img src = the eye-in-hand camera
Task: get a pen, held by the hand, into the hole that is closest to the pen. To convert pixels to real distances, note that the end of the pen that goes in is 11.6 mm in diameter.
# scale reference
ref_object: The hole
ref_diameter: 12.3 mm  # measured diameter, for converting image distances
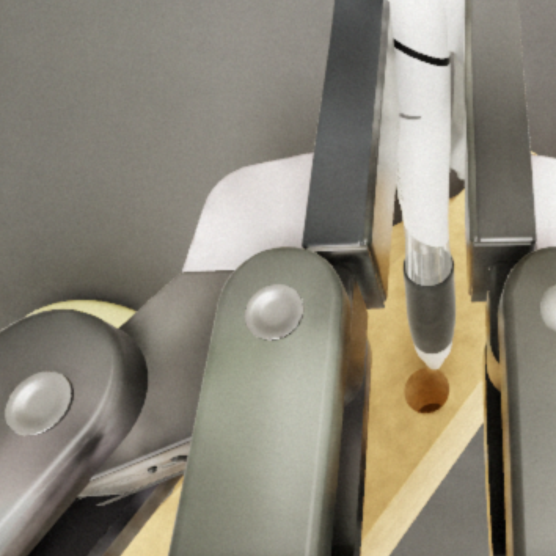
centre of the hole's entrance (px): (426, 390)
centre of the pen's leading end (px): (434, 362)
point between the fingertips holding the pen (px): (430, 32)
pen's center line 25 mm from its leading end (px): (432, 323)
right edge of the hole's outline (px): (449, 385)
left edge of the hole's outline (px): (404, 394)
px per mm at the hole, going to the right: 3.7
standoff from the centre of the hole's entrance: 0.8 mm
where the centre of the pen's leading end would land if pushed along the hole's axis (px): (434, 364)
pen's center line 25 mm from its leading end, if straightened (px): (429, 321)
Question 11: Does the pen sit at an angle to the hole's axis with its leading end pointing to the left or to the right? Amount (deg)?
left, 1 degree
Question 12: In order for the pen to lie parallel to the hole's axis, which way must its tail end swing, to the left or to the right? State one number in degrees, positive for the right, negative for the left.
-1
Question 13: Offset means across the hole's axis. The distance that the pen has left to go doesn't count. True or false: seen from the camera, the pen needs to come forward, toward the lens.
True
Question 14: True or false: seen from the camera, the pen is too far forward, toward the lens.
False
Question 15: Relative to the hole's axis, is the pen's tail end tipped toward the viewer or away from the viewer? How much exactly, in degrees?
toward, 1 degree
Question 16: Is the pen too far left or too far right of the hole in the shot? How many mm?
Right, 3.1 mm
